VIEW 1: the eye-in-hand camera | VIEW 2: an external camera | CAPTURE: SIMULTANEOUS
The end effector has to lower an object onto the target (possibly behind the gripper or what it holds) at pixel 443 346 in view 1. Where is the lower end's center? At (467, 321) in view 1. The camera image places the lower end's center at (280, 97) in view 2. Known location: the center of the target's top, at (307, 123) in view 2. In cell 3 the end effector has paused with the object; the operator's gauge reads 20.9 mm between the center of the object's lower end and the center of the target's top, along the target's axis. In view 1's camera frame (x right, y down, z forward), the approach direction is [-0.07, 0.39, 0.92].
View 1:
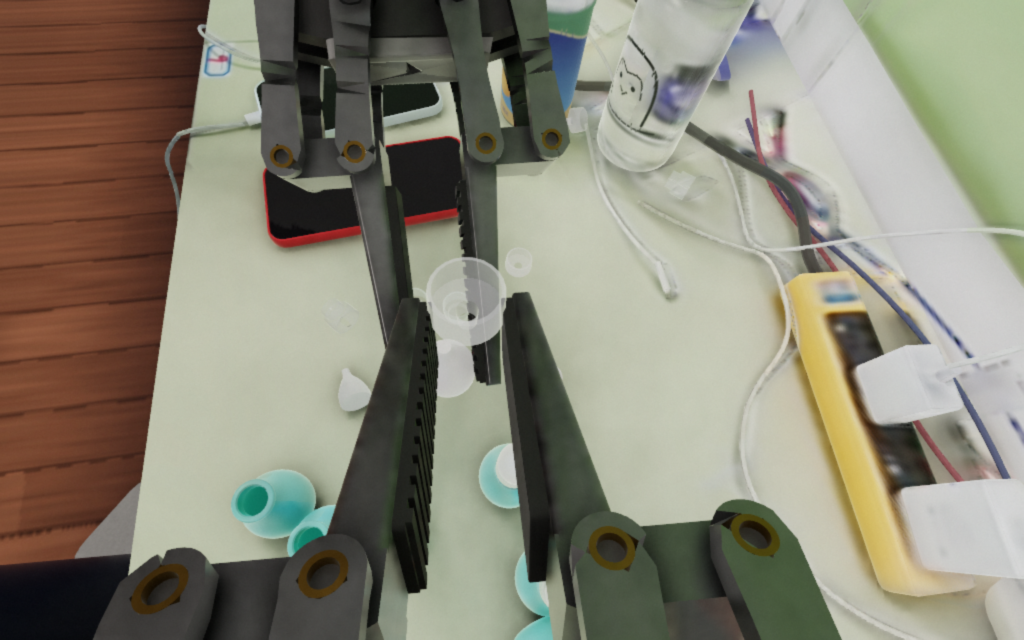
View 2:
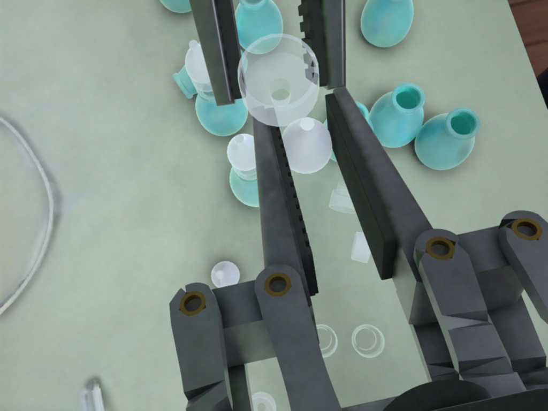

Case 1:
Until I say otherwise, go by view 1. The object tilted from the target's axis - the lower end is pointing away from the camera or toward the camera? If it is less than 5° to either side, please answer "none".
none
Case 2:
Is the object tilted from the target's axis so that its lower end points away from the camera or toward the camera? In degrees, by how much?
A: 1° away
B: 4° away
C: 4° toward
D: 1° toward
C
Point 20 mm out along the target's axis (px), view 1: (439, 321)
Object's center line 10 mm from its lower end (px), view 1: (466, 303)
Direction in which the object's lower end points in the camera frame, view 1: [-0.07, 0.45, 0.89]
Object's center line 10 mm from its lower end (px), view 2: (279, 83)
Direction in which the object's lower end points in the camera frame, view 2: [0.06, 0.12, 0.99]
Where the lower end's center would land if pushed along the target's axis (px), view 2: (283, 125)
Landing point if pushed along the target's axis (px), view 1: (468, 347)
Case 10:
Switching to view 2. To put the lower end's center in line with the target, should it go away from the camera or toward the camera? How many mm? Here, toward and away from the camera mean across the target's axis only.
0.4 mm away
